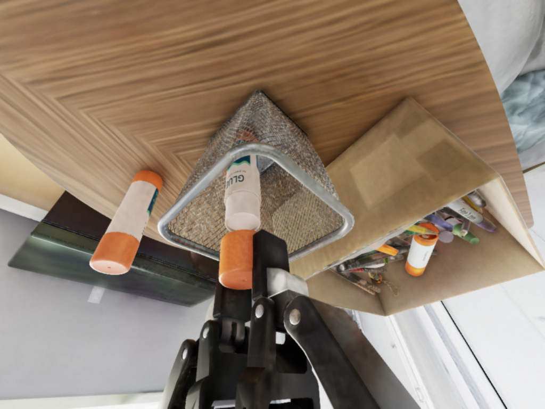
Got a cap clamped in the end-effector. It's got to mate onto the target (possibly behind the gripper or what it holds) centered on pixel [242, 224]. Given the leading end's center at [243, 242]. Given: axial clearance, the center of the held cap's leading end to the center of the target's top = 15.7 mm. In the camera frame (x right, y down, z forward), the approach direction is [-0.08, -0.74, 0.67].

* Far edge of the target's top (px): [242, 234]
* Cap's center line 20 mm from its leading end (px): [244, 272]
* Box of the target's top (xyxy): [224, 212, 260, 234]
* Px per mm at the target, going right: 1.5
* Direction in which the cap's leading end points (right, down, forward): [-0.09, -0.74, 0.66]
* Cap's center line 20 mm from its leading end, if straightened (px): [243, 272]
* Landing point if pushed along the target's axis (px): [244, 222]
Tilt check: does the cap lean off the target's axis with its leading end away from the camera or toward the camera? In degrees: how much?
Toward, 1 deg
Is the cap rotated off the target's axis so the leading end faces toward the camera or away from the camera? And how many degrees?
Toward, 1 deg
